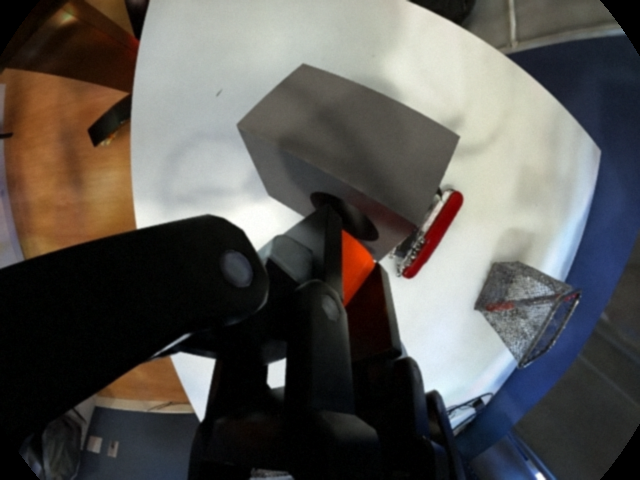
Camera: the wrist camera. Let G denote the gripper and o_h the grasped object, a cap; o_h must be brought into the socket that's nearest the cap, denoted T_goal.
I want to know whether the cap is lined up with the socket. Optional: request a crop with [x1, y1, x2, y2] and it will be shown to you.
[280, 150, 420, 290]
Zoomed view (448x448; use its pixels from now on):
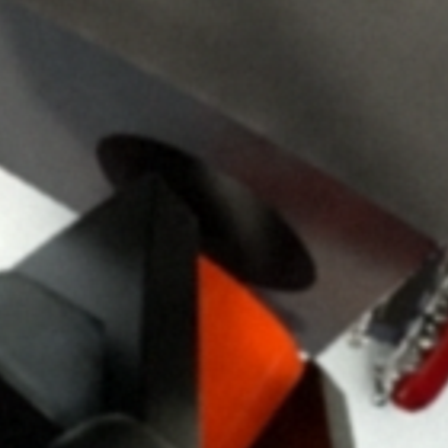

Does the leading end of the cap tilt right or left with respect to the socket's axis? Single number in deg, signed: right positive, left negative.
5

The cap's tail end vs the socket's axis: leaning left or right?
Left

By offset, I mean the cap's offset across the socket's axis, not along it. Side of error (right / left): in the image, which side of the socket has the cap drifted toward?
Right

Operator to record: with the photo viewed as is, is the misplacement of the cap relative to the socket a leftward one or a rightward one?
Rightward

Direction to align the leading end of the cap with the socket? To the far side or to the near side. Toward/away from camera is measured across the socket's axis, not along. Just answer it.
Near side

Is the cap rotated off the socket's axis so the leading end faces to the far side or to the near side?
Far side

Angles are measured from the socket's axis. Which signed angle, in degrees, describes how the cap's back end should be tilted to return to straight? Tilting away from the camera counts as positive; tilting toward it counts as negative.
+2°

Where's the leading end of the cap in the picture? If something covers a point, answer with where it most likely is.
(205, 304)

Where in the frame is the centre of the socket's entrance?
(202, 218)

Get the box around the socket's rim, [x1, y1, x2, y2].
[95, 134, 316, 292]

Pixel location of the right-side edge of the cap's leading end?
(298, 376)

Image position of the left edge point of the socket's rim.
(95, 150)

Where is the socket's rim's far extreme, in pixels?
(185, 250)

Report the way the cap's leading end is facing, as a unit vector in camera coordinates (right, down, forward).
[0.61, -0.76, 0.24]

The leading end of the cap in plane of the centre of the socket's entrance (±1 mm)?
No

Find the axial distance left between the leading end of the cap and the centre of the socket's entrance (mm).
6 mm

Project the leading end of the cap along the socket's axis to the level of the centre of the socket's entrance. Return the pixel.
(234, 259)

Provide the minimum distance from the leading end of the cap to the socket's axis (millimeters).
8 mm

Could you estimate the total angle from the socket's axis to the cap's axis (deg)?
5°
